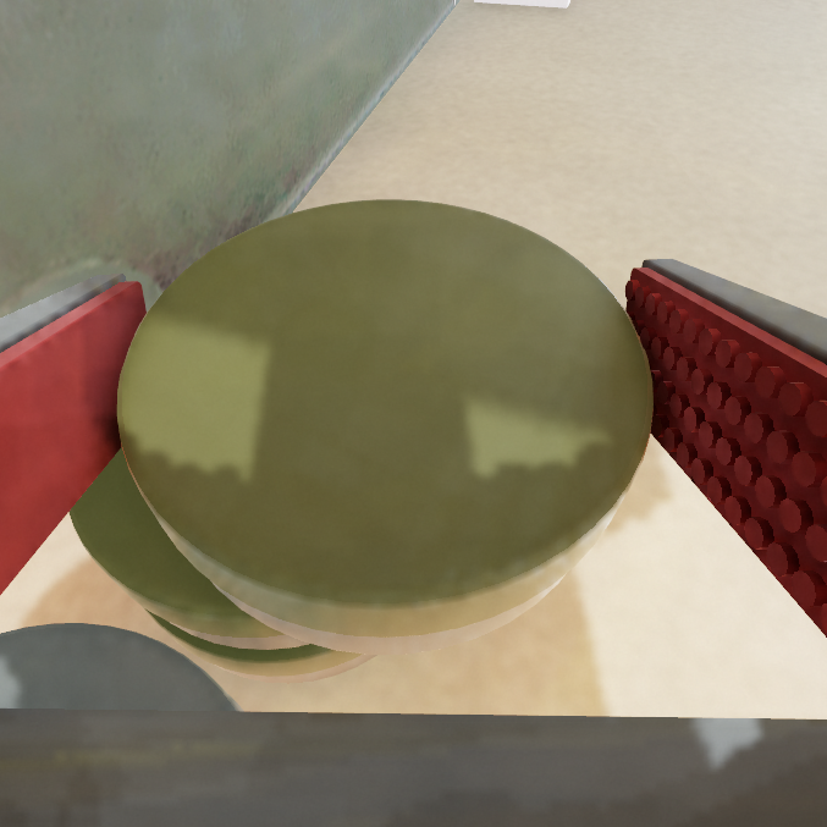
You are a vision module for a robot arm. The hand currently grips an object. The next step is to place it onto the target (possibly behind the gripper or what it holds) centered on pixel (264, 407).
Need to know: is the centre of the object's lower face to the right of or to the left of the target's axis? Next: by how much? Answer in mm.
right, 20.7 mm
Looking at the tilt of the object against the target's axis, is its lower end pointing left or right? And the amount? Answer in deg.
left, 1.2°
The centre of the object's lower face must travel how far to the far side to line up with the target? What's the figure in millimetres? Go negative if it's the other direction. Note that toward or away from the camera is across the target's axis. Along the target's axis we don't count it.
12.7
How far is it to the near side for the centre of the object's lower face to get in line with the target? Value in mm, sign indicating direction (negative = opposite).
-12.7
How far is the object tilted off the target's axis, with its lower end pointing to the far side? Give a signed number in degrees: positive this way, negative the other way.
-0.8
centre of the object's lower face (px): (381, 434)
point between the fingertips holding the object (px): (380, 318)
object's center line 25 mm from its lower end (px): (378, 338)
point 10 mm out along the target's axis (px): (254, 374)
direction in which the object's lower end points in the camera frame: [0.05, 0.67, 0.74]
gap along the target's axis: 1.3 mm
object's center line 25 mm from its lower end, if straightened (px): (375, 340)
